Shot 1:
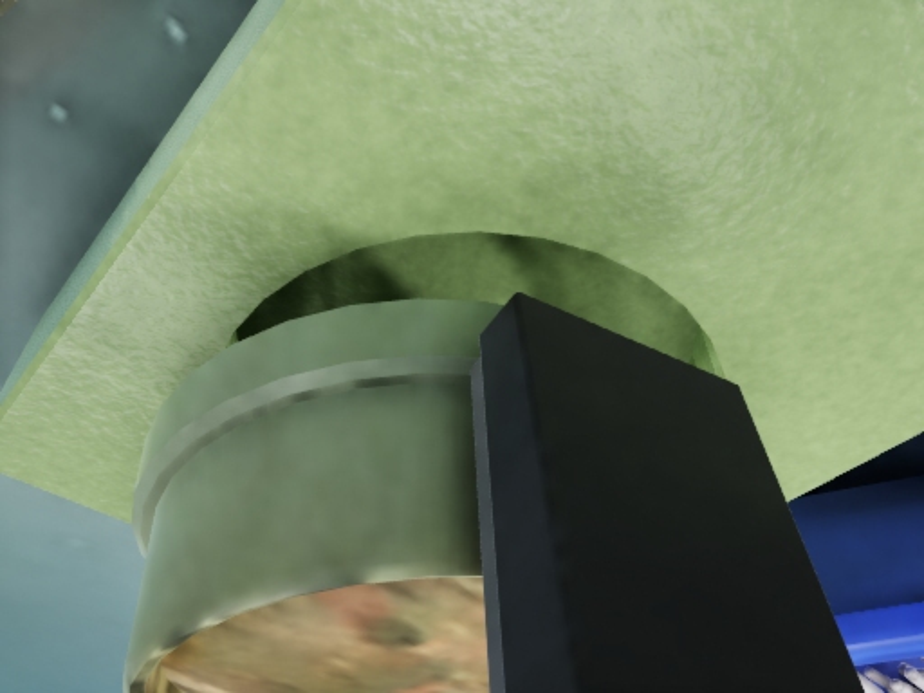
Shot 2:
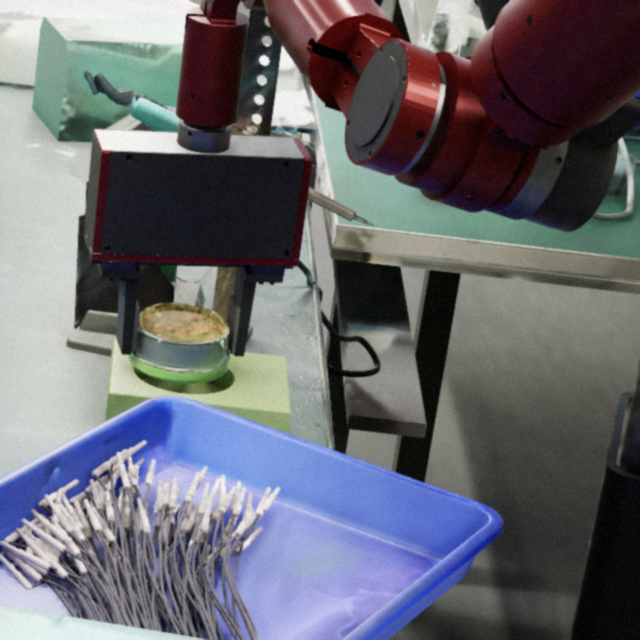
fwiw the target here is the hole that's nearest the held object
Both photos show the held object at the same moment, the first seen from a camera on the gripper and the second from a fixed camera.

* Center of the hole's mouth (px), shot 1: (468, 439)
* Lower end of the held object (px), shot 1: (420, 480)
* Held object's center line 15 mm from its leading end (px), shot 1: (424, 579)
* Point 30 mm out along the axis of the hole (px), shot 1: (472, 631)
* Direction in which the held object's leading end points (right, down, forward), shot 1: [-0.07, -0.73, 0.68]
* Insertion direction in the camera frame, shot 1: [-0.01, -0.69, 0.72]
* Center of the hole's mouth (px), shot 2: (184, 373)
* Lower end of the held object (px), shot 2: (178, 360)
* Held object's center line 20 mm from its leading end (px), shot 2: (181, 336)
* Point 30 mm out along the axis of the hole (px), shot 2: (188, 335)
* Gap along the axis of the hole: 7.2 mm
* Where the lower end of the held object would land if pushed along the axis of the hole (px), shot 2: (177, 369)
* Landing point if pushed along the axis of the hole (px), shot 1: (421, 441)
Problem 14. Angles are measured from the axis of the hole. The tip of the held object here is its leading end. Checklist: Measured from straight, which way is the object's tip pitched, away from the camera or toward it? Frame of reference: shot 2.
The tip is pitched 5° away from the camera.
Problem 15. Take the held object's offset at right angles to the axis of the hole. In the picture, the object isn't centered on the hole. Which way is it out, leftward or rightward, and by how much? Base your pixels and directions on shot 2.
Leftward, 5.1 mm
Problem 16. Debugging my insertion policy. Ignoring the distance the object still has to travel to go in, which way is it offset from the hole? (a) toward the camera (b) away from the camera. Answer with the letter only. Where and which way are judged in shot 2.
b
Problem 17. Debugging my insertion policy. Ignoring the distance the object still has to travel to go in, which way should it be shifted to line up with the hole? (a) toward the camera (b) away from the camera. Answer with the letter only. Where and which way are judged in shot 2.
a
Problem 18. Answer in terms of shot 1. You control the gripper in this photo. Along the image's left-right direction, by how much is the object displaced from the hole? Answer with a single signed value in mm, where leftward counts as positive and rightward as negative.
+6.9 mm
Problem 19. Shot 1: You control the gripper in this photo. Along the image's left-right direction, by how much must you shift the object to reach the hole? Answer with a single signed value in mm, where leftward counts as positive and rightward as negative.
-6.9 mm
